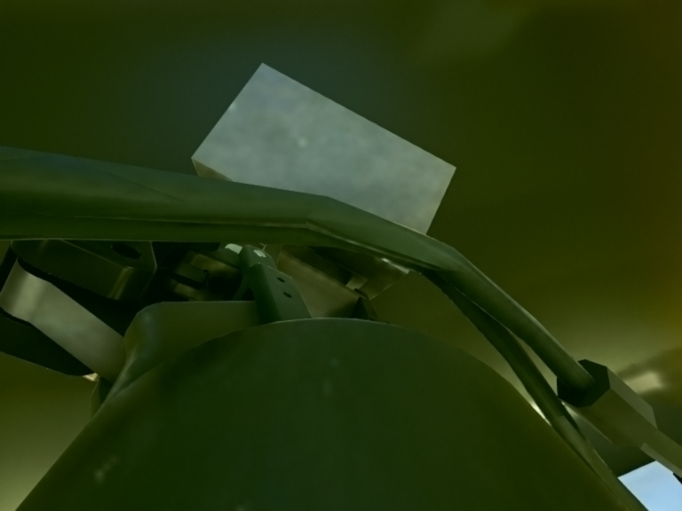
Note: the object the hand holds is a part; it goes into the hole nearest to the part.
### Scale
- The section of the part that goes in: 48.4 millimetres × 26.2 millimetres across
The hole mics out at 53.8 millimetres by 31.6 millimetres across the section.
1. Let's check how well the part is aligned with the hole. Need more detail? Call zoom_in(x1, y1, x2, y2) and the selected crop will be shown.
zoom_in(200, 70, 520, 390)
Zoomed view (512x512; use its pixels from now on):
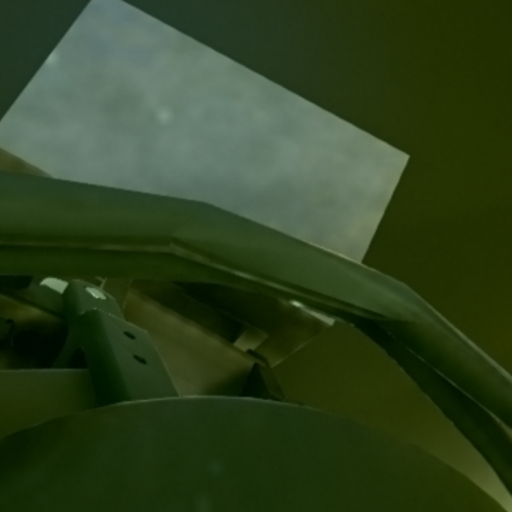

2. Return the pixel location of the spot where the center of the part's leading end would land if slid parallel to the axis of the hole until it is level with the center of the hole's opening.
(200, 300)

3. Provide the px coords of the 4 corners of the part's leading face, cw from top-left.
(122, 276), (269, 363), (236, 374), (106, 298)

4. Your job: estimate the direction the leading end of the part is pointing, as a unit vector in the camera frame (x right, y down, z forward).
[0.42, -0.83, 0.38]

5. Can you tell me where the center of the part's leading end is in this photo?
(184, 329)

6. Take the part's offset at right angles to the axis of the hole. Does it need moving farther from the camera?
Yes.

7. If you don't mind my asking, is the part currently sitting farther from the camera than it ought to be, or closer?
closer

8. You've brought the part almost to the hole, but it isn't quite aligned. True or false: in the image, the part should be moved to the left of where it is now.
True

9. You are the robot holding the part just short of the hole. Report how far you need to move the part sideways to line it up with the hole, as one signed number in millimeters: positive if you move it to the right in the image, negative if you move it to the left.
-9.7 mm

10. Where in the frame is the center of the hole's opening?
(165, 298)

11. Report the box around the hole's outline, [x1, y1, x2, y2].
[89, 242, 248, 347]

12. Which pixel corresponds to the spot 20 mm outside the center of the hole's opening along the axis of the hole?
(135, 352)

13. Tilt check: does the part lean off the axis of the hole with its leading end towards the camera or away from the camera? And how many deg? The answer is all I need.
4° away

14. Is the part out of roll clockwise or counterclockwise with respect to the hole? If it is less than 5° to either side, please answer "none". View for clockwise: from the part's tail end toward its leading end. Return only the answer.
clockwise
